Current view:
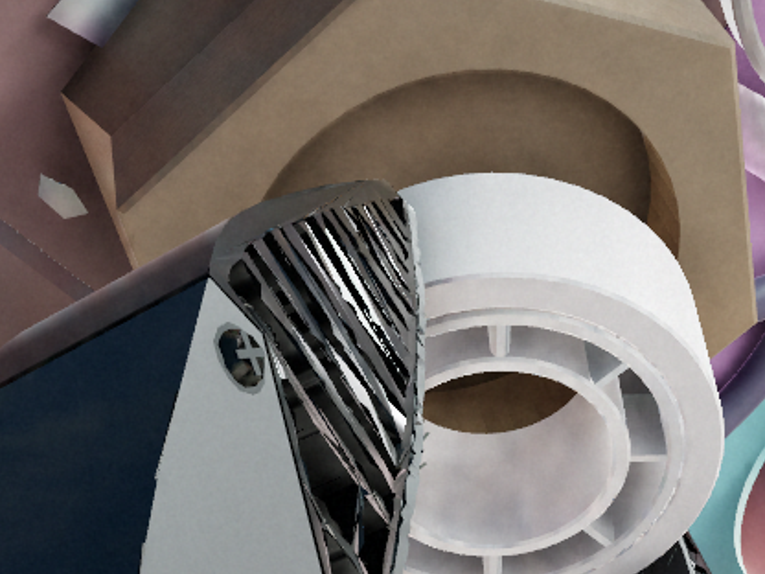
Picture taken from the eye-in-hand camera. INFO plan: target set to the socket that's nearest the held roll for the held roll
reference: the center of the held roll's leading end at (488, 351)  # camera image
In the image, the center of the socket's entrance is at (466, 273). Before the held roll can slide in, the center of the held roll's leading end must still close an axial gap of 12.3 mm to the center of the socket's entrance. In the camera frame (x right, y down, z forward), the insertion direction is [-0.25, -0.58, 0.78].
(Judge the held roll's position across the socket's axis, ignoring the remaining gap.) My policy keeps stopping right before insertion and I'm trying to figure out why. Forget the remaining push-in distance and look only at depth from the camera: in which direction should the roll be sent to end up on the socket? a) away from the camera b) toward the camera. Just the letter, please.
b
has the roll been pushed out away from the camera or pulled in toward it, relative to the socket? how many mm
pushed out away from the camera, 3.3 mm
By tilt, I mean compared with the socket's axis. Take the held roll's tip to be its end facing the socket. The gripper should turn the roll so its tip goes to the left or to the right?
So the tip goes to the left.
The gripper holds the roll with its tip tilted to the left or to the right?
The tip is tilted to the right.
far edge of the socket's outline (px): (527, 428)
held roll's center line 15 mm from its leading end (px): (494, 431)
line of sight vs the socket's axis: 36 degrees
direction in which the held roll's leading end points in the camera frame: [-0.07, -0.61, 0.79]
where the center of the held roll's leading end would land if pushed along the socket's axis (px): (466, 295)
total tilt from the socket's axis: 10 degrees
